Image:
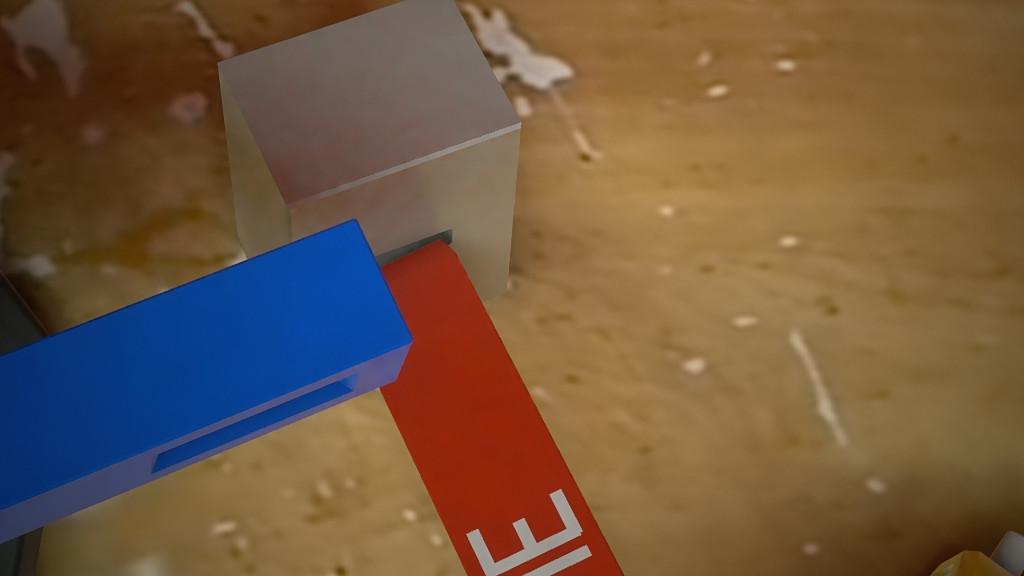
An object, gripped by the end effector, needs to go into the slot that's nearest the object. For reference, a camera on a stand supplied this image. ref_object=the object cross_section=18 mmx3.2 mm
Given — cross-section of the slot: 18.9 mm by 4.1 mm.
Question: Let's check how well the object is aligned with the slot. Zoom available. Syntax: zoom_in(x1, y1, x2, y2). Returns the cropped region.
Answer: zoom_in(140, 6, 710, 576)
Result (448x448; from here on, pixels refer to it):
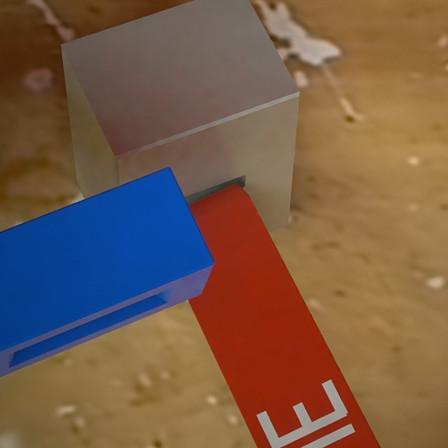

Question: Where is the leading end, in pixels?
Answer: [196, 202]

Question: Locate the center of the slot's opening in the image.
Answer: [197, 198]

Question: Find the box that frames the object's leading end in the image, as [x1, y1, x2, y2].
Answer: [153, 180, 240, 225]

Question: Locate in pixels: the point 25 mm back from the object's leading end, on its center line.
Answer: [248, 307]

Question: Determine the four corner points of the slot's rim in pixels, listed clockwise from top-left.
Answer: [149, 209], [245, 174], [245, 186], [149, 221]

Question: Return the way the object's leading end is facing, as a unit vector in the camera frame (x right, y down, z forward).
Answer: [-0.39, -0.73, 0.56]

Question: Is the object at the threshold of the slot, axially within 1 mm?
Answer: Yes

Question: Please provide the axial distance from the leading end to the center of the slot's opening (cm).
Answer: 0.1

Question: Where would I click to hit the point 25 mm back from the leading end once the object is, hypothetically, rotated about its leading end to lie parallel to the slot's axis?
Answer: [253, 314]

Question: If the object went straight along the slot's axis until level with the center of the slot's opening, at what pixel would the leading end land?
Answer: [195, 200]

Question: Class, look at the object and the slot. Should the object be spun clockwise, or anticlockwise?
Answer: clockwise

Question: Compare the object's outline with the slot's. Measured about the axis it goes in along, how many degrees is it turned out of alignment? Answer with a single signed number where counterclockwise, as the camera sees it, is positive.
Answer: +11 degrees

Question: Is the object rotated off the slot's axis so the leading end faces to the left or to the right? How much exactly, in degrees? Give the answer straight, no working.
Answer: 0 degrees

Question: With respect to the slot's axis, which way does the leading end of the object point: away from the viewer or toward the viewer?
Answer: Away

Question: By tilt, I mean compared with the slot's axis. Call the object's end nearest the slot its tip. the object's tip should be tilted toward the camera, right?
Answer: yes
